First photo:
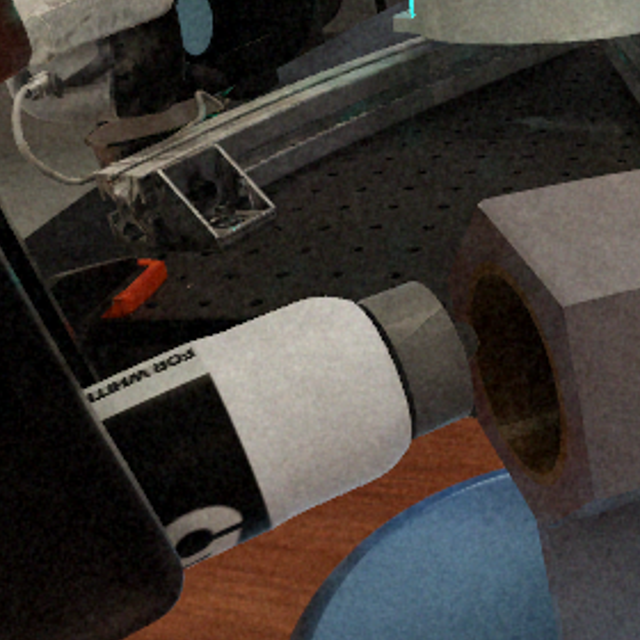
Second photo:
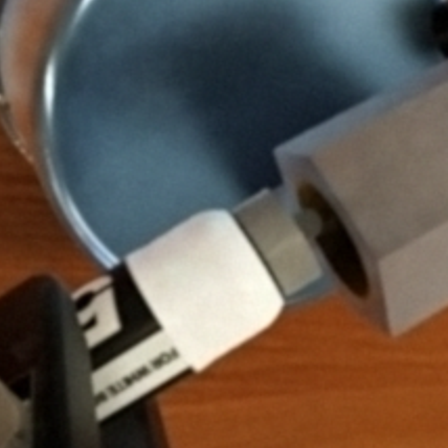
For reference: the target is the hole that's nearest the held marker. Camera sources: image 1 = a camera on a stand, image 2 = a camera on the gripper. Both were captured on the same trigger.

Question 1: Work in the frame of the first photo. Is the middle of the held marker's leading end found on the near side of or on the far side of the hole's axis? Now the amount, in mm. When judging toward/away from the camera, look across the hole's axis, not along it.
Far side, 4 mm
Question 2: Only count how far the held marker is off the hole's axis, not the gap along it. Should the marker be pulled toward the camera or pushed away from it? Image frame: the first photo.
pulled
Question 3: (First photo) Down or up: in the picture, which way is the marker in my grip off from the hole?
up
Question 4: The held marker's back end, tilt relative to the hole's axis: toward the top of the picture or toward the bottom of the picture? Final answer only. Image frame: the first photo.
Down
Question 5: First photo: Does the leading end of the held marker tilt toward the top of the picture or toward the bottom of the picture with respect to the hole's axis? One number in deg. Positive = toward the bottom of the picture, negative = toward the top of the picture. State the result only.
-6
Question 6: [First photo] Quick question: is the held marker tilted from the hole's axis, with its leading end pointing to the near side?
No
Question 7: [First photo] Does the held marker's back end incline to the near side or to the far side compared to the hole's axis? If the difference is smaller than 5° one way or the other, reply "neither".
neither
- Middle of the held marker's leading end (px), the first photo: (476, 335)
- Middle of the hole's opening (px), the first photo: (513, 374)
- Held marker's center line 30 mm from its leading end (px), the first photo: (157, 468)
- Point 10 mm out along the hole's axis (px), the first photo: (403, 406)
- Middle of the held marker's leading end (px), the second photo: (319, 215)
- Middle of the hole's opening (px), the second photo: (332, 240)
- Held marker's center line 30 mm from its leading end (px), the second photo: (119, 340)
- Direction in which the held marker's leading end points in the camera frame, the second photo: [0.84, -0.52, -0.16]
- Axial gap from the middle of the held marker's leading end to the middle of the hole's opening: 1 mm
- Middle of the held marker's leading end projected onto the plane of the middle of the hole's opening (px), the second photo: (326, 212)
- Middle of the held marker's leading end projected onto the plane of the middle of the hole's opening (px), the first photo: (486, 332)
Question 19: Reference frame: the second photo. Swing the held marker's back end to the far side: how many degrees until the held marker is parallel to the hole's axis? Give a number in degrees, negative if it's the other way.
-6
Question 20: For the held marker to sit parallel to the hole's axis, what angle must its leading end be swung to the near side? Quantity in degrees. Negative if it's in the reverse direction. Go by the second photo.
-6
